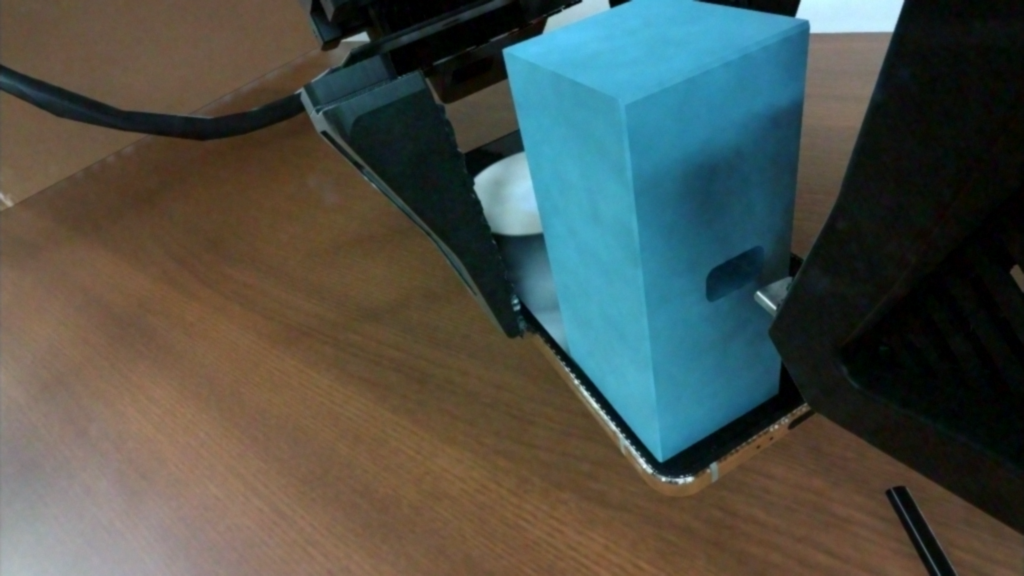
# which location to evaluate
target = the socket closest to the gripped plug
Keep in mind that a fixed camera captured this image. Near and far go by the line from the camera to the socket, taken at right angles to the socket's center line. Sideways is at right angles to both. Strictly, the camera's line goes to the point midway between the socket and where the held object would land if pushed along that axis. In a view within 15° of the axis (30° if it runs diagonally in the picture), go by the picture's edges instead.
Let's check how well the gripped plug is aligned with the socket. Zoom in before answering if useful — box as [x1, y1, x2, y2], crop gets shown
[680, 190, 820, 330]
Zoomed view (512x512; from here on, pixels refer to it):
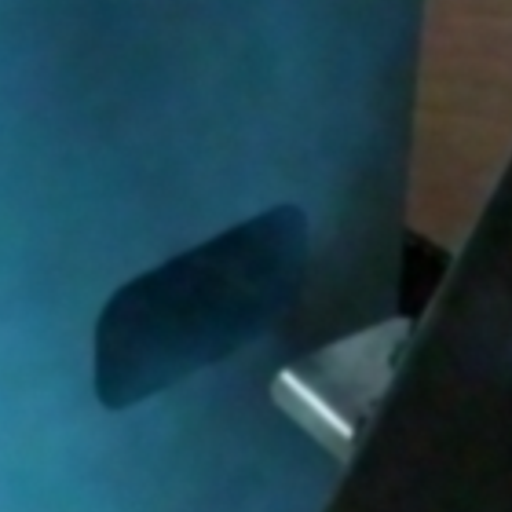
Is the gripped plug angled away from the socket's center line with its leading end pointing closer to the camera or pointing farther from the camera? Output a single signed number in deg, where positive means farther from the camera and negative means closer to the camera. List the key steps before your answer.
If it were straight, the gripped plug would be seen about 58° from end-on
It's seen about 68° from end-on
Its tail end leans 68 - 58 = 10° farther from the camera, so its leading end points closer to the camera
Answer: -10
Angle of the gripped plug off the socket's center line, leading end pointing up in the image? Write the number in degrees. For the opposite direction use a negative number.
+7
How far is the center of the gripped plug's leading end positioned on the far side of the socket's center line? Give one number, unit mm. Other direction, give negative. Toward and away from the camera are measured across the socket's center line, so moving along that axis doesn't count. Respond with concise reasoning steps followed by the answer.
Leading end at (337, 354), socket at (201, 307)
Gap along the axis ≈ 8.0 mm
Pushed straight in, it lands at (207, 271)
Its miss has a component of 16.8 px closer to the camera
Scale that way ≈ 12.83 px/mm
Offset = 16.8 / 12.83 = 1.3 mm
Answer: -1.3
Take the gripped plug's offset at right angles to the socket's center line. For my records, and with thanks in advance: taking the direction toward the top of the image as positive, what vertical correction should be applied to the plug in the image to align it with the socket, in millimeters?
-1.5 mm
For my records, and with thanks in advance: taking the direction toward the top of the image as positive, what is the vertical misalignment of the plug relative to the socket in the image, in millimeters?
+1.5 mm
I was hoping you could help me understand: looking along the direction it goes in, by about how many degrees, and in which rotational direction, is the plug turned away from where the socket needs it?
10° clockwise
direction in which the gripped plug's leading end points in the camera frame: [-0.47, -0.63, 0.62]
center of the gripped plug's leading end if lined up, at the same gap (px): (329, 391)
